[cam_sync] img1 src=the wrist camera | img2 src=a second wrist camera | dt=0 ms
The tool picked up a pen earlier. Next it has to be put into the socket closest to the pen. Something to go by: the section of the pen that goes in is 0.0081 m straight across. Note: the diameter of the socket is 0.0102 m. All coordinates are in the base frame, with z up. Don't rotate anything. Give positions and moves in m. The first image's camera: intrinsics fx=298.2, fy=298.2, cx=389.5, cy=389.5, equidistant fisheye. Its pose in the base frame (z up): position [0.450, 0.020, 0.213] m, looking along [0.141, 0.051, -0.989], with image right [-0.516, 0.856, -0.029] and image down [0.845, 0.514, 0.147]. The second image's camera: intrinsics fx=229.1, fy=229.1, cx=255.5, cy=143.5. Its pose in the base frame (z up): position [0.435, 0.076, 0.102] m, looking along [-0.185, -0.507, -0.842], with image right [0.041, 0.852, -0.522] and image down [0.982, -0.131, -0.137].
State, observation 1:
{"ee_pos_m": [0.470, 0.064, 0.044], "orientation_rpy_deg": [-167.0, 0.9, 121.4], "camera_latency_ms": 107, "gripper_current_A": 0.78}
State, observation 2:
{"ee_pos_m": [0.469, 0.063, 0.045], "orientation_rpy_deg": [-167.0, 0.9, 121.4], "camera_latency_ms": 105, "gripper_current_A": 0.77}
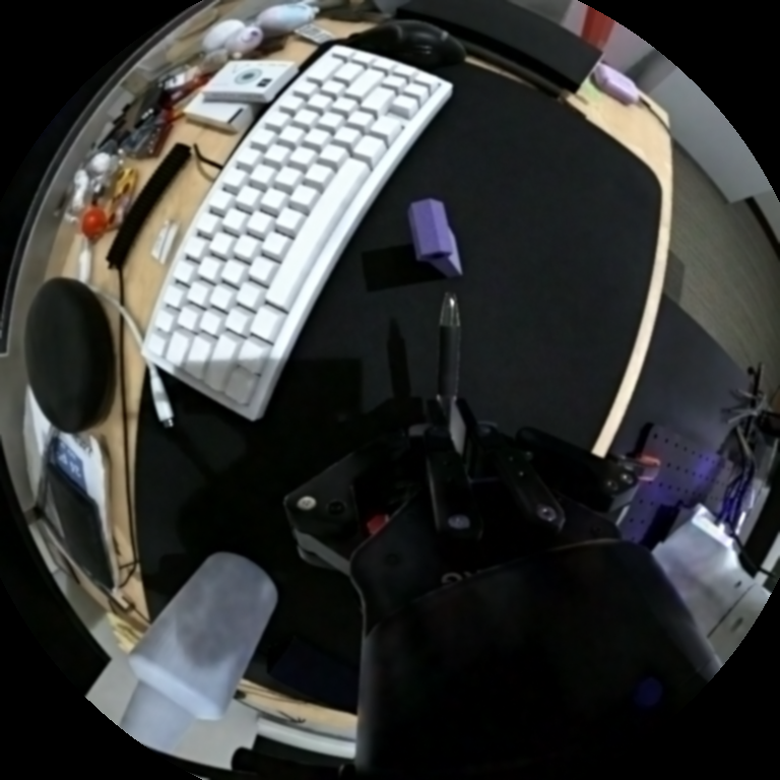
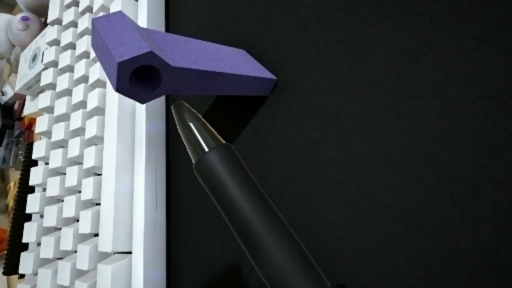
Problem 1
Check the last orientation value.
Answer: [-167.0, 0.9, 121.4]

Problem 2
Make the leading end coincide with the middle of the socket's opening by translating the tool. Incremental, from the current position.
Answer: [-0.012, -0.016, -0.001]

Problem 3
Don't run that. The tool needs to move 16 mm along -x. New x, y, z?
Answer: [0.453, 0.063, 0.045]

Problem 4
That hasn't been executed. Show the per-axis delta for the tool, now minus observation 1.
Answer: [-0.001, -0.001, 0.001]
